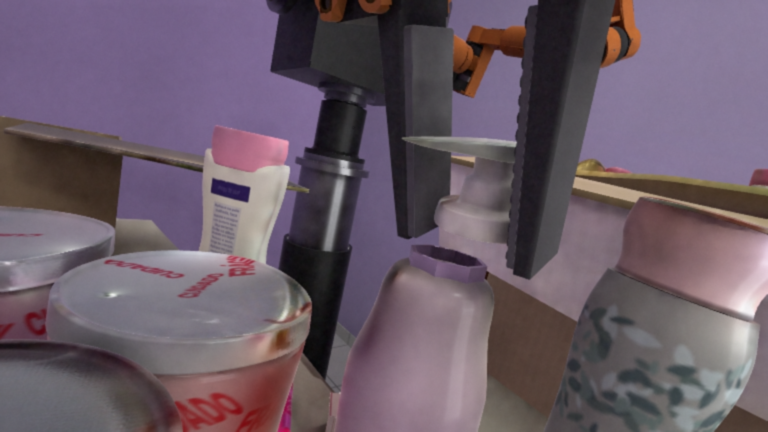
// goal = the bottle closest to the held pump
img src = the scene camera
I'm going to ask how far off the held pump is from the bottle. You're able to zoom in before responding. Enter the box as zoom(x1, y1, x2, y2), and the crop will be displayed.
zoom(350, 110, 590, 350)
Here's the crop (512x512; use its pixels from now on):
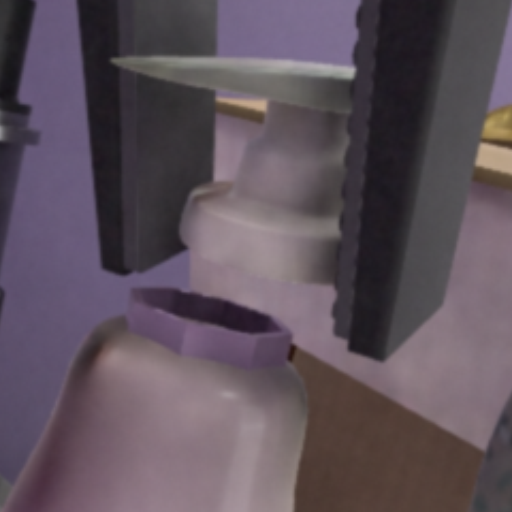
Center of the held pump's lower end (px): (279, 251)
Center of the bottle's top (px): (209, 309)
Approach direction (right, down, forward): [-0.21, 0.97, 0.14]
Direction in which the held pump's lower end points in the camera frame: [-0.09, 0.95, 0.29]
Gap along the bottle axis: 11.6 mm
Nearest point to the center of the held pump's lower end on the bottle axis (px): (226, 238)
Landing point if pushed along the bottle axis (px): (260, 323)
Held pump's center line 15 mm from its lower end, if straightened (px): (303, 155)

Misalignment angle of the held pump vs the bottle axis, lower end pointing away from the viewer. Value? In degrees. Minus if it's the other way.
10

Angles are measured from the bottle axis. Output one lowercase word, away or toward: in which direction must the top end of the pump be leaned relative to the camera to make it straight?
away

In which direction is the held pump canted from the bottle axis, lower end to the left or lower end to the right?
Right
